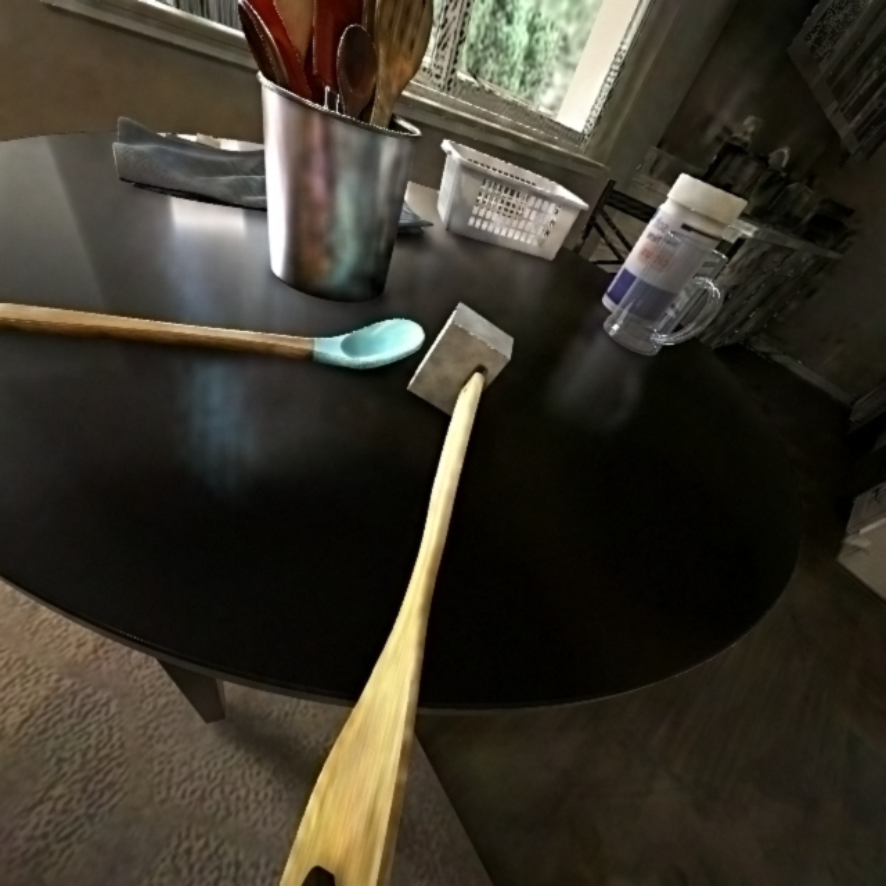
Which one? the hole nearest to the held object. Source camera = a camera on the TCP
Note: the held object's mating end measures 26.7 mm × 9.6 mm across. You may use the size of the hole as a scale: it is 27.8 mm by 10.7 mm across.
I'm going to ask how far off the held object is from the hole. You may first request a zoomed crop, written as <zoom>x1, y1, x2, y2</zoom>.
<zoom>400, 330, 540, 470</zoom>
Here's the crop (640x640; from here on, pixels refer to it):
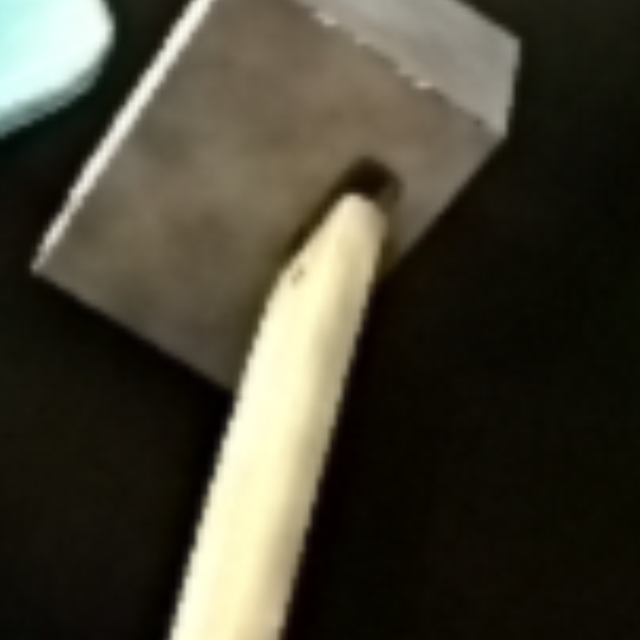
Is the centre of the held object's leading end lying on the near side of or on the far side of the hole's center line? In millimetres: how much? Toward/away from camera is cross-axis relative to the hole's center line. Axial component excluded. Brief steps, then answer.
Leading end at (331, 250), hole at (341, 221)
Gap along the axis ≈ 1.6 mm
Pushed straight in, it lands at (332, 245)
Its miss has a component of 25.4 px to the far side
Scale that way ≈ 4.81 px/mm
Offset = 25.4 / 4.81 = 5.3 mm
Final answer: Far side, 5.3 mm
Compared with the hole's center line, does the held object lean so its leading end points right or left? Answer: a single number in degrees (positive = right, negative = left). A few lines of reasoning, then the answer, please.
Leading end at (331, 250)
50 mm back along its center line: (286, 422)
If it were straight, that would be at (282, 419)
The difference has a component of 4.6 px right
At about 6.42 px/mm, that's 4.6 / 6.42 = 0.7 mm
Its back end leans asin(0.7 / 50) = 1° that way, so its leading end points left
Final answer: -1
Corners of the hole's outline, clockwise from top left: (360, 149), (411, 183), (323, 289), (274, 258)
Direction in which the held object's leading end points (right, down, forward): [0.20, -0.65, 0.73]
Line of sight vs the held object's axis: 33°
